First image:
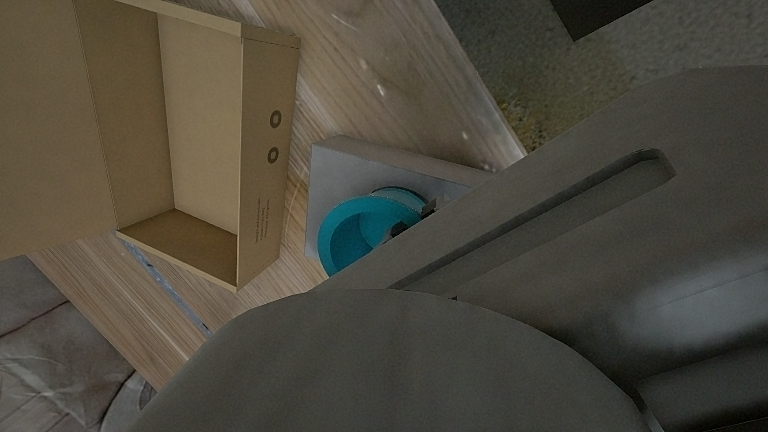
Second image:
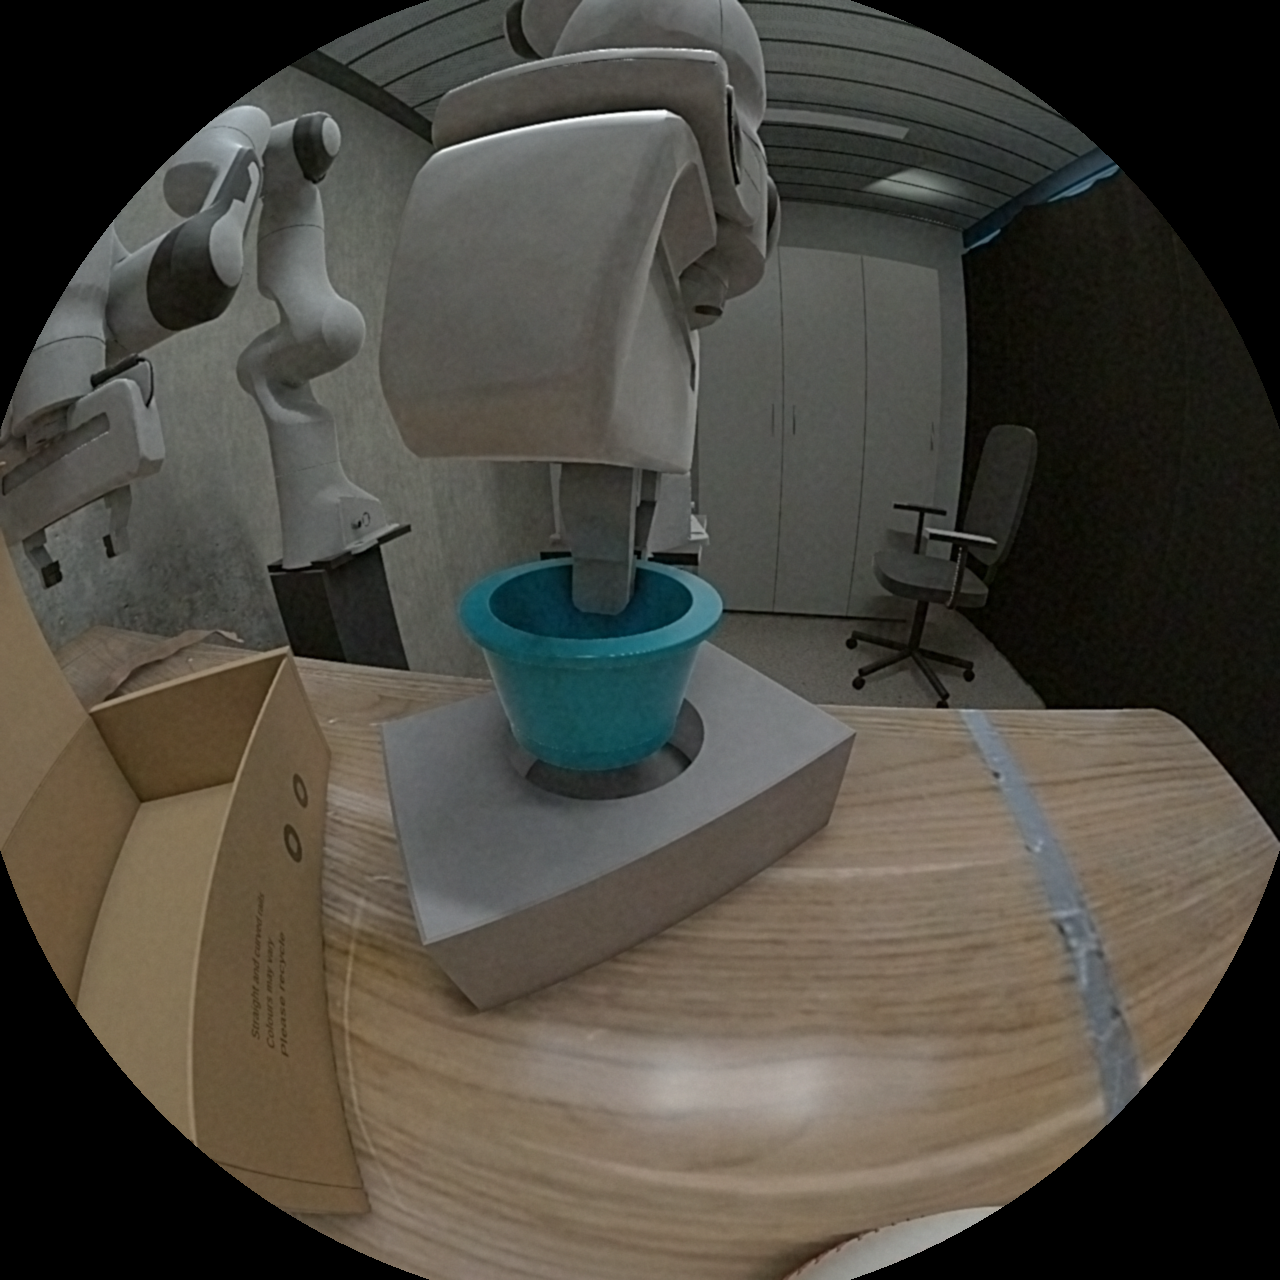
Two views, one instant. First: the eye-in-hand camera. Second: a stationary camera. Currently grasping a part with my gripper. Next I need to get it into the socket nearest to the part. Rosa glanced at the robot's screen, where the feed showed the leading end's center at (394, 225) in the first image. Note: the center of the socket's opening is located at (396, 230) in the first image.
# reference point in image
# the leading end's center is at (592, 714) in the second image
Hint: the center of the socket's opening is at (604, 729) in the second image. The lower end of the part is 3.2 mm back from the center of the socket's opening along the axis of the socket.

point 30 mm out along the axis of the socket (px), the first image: (383, 250)
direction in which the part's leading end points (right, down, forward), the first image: [0.27, -0.43, 0.86]
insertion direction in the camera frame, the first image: [0.31, -0.38, 0.87]
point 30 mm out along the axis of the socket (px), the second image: (597, 647)
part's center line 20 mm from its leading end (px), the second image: (591, 662)
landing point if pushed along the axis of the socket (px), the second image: (593, 722)
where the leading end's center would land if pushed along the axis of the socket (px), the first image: (395, 223)
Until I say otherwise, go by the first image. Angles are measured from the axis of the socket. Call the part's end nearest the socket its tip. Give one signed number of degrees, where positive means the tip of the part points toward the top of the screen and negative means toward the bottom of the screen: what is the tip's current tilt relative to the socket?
3
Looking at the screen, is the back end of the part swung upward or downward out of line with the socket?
downward
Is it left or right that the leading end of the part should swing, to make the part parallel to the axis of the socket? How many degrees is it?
right, 2 deg
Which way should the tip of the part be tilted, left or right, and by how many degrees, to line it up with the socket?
Right, 2 degrees
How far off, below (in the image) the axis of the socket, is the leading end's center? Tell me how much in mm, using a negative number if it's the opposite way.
-5.3
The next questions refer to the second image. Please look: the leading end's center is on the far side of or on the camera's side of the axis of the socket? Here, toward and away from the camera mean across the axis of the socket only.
far side
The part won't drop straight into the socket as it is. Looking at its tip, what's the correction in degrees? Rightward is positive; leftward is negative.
+4°
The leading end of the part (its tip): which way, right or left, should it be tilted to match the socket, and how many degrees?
Right, 4°
